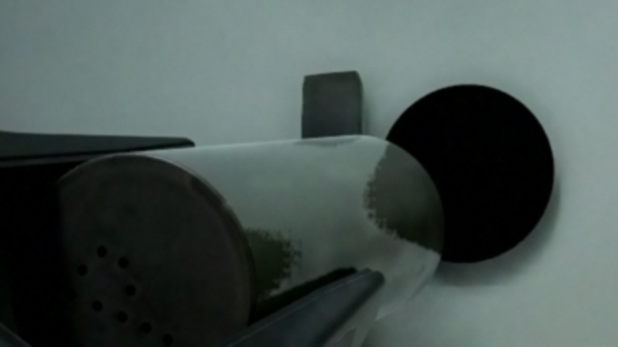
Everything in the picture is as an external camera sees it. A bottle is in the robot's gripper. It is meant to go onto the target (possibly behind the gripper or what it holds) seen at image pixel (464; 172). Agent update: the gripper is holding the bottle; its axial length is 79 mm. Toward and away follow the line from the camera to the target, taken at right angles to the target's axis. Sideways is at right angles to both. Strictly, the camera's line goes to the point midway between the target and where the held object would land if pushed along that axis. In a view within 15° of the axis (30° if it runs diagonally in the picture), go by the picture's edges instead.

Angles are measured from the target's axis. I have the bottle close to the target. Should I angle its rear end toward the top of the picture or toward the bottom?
Top
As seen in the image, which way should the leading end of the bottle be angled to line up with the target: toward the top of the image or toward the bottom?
bottom
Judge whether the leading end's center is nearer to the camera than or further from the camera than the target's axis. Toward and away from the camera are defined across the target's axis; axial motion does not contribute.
Further
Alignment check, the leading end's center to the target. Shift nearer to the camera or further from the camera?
Nearer
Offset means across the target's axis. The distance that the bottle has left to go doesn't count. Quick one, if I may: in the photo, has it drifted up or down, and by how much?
Down, 17.6 mm
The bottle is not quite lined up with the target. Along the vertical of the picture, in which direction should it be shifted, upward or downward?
Upward
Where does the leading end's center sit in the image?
[356, 226]
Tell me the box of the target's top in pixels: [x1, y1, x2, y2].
[377, 83, 553, 263]
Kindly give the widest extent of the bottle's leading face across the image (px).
184 px
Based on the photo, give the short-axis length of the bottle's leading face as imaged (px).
172 px
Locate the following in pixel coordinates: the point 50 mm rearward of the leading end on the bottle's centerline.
[233, 260]
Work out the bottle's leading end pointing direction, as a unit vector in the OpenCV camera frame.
[0.24, 0.03, 0.97]
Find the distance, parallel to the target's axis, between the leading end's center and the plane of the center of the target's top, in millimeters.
9.4 mm
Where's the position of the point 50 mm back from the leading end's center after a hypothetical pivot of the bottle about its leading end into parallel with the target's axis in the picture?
[254, 184]
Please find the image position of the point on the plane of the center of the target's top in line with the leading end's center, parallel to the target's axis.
[371, 232]
